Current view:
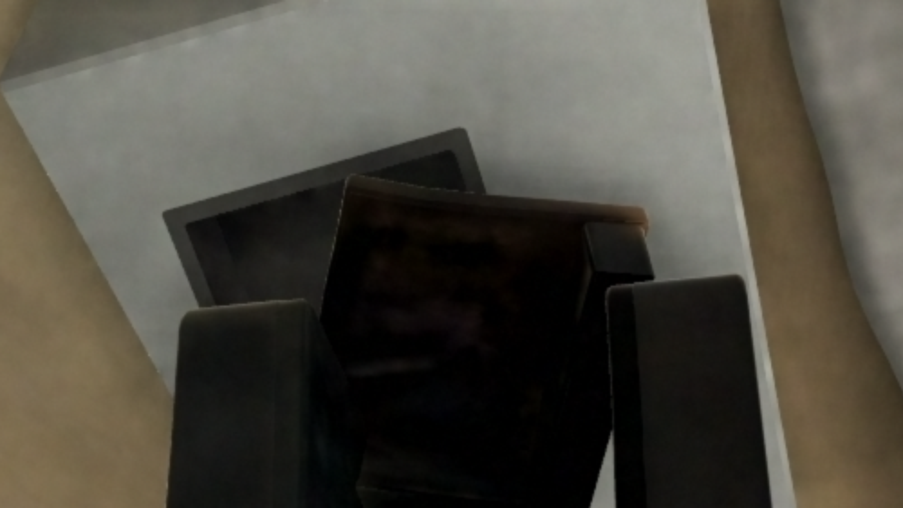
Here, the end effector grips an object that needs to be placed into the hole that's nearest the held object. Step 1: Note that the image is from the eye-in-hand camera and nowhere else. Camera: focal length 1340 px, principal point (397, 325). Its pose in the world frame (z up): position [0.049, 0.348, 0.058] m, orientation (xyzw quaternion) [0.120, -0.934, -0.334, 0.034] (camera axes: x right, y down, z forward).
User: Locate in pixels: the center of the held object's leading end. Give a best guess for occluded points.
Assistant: (463, 338)

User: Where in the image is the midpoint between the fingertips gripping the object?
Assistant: (483, 393)

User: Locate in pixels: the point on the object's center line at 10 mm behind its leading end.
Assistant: (462, 442)

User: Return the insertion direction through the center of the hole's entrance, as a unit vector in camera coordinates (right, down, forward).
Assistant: [0.02, -0.63, 0.77]

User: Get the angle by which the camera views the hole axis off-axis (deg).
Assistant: 39

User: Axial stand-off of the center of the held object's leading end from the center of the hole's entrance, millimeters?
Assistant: 8.6 mm

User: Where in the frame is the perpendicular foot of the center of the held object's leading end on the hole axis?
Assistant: (358, 404)

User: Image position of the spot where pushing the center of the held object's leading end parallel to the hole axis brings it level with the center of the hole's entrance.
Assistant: (460, 253)

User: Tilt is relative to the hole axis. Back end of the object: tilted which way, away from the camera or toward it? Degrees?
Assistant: Toward the camera, 6°

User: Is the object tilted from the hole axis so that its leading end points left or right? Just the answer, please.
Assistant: Right

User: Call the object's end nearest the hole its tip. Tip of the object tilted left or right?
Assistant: Right

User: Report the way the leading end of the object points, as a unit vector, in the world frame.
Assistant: [-0.05, 0.09, -0.99]

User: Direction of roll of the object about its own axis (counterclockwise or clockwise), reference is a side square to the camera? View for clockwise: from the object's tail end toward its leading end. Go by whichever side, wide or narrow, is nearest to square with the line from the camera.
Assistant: Clockwise

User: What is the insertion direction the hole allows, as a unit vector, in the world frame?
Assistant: [0.00, 0.00, -1.00]

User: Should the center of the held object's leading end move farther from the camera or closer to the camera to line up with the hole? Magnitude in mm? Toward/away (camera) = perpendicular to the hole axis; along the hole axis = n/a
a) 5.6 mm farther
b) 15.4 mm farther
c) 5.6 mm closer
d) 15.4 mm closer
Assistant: a

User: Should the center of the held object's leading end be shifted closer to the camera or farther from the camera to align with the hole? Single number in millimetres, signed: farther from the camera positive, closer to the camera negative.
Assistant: 5.6

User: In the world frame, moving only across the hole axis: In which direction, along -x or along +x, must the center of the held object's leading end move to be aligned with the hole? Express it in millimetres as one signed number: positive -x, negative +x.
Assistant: -4.8

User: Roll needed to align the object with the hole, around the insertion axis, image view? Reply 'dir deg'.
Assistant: ccw 24

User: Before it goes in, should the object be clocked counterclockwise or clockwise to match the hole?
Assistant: counterclockwise
